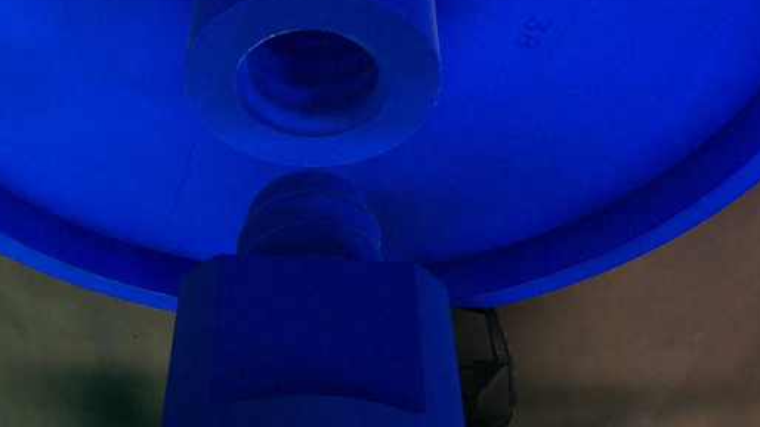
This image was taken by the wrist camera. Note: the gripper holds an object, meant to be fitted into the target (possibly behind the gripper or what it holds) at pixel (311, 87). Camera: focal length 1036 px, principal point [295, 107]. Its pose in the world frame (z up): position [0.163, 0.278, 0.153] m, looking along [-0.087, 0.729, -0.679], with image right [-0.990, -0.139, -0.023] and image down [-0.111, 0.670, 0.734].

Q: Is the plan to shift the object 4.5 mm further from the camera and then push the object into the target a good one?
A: No. That move goes the wrong way. Swing the object's tail end 7 deg further from the camera, pivoting on its leading end. Shift the object 4.5 mm nearer to the camera. Then guide it straight in.

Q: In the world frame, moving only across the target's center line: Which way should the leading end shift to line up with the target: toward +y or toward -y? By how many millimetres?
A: 4.5 mm -y

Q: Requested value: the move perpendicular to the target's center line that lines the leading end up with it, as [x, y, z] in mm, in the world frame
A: [0.7, -4.5, 0.0]

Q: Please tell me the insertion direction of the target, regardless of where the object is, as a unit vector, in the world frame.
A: [0.00, 0.00, -1.00]

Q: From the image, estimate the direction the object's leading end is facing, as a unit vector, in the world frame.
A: [-0.01, 0.12, -0.99]

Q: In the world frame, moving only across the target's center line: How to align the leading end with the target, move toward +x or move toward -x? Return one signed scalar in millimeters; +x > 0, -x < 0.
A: 0.7
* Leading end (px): [309, 204]
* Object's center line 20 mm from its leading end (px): [309, 304]
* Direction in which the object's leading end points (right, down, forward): [0.01, -0.65, 0.76]
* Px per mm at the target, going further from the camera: 4.1
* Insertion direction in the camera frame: [0.02, -0.73, 0.68]

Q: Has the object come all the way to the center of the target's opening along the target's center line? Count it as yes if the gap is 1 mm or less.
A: No
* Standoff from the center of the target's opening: 21.5 mm
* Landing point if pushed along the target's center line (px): [311, 105]
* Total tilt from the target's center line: 7 deg
